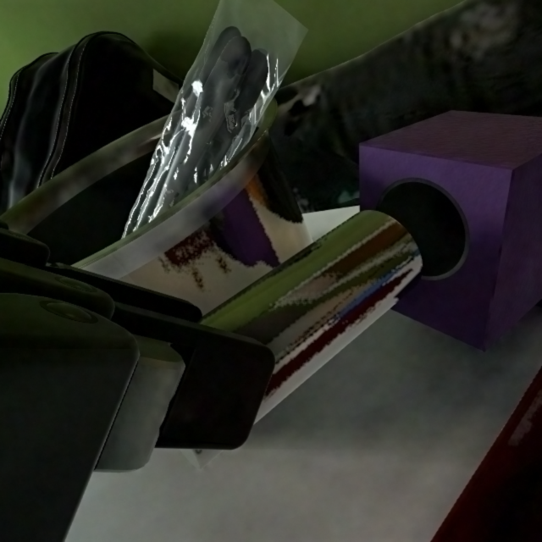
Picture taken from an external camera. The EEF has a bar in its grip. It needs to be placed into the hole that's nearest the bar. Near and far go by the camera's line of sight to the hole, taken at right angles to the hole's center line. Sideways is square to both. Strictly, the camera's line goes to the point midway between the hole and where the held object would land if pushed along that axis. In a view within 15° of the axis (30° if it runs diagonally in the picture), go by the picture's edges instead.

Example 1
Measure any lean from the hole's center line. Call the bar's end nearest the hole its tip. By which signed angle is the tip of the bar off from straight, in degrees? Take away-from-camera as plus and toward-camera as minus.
-5.4°
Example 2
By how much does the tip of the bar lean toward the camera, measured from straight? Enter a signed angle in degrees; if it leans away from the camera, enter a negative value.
5.4°
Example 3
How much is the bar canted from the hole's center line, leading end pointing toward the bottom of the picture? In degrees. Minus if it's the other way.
-5.7
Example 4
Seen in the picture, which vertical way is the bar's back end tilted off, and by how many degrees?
Down, 5.7°
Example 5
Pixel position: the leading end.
(382, 251)
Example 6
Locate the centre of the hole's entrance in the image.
(418, 230)
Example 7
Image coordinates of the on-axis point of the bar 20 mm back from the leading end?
(338, 285)
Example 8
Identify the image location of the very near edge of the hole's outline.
(456, 208)
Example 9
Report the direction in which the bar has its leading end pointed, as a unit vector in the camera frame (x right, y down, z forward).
[0.75, -0.50, 0.45]
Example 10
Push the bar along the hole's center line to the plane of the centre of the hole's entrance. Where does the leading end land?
(417, 231)
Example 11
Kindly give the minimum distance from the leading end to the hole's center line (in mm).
0
